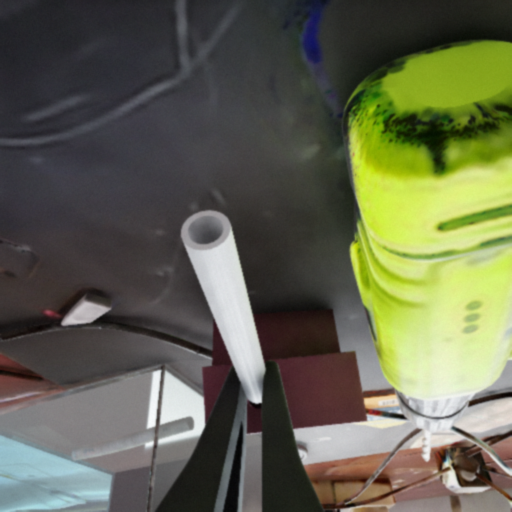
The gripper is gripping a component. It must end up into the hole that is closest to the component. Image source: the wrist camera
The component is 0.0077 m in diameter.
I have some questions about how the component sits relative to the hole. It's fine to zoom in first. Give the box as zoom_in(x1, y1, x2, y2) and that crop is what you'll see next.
zoom_in(210, 330, 310, 430)
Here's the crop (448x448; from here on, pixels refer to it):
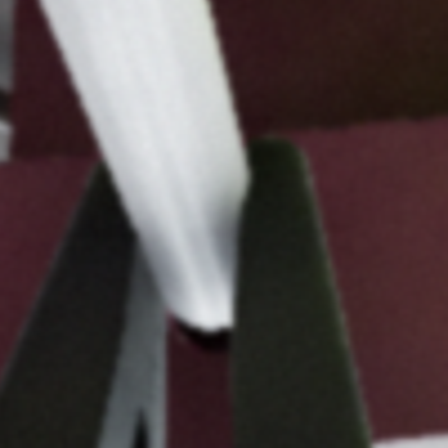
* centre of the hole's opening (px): (217, 292)
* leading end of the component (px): (213, 270)
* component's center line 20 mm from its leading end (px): (179, 165)
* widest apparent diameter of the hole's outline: 119 px
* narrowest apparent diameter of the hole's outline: 112 px
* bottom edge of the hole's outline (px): (217, 353)
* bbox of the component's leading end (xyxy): [156, 214, 270, 329]
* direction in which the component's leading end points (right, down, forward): [0.10, 0.57, 0.82]
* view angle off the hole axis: 2°
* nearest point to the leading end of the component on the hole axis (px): (210, 278)
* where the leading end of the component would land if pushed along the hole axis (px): (219, 286)
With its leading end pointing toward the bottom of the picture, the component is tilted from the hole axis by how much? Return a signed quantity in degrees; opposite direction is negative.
15
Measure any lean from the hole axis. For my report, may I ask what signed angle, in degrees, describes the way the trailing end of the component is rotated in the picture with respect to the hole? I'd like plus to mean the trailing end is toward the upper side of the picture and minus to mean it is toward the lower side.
+15°
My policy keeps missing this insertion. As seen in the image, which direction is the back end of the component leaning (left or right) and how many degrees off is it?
Left, 5 degrees
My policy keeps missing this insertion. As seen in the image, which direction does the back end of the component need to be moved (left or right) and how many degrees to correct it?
Right, 5 degrees
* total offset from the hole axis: 0.5 mm
